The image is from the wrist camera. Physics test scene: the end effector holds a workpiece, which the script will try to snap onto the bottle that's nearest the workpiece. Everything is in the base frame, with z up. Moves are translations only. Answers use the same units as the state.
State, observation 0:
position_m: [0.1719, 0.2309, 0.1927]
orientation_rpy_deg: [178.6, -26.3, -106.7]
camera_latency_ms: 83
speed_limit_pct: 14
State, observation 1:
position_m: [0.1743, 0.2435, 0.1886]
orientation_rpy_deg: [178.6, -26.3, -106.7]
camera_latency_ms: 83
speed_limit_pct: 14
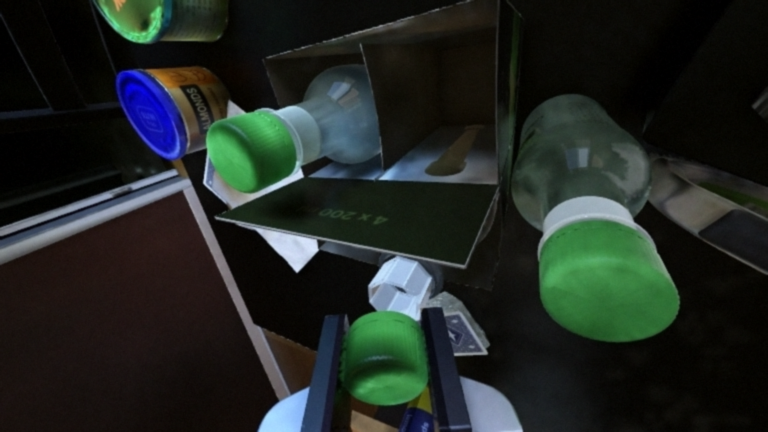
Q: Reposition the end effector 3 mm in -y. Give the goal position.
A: [0.1743, 0.2405, 0.1886]
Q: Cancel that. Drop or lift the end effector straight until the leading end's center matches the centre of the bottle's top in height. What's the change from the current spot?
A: [0.0000, 0.0000, -0.0058]
